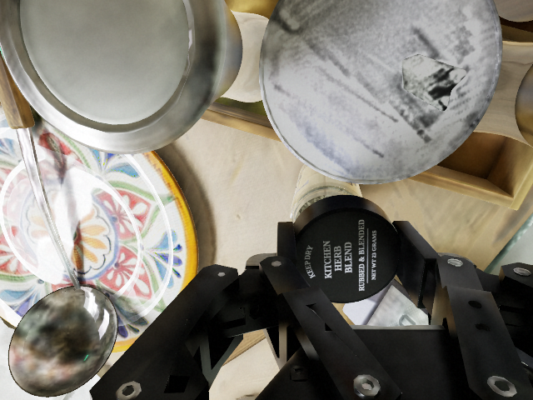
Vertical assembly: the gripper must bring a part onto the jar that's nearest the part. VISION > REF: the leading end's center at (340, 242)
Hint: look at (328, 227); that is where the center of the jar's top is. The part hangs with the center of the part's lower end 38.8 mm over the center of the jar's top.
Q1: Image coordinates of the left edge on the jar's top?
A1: (290, 229)
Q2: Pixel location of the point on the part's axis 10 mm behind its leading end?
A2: (344, 254)
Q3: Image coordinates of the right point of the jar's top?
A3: (367, 225)
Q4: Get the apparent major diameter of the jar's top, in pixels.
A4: 76 px
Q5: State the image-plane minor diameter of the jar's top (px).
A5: 69 px
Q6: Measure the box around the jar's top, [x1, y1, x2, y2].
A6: [290, 192, 366, 260]
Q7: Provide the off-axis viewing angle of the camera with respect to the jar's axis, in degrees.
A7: 23.8°
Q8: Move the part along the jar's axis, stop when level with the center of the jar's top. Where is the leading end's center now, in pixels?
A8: (337, 212)
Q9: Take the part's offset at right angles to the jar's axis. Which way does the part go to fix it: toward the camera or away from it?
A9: Away from the camera, 9.1 mm.
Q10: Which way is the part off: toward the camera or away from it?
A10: Toward the camera, 9.1 mm.
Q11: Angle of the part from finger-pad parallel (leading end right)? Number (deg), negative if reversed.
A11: 0.1
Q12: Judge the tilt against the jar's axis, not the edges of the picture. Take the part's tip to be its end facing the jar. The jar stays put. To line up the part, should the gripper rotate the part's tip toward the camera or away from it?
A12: Rotate the tip 4.1° away from the camera.
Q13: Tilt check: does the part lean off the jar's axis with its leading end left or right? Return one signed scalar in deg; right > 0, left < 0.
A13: -6.9
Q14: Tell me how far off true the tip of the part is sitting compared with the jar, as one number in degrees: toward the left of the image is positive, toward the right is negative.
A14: 6.9°
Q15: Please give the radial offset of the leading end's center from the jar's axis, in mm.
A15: 10.8 mm
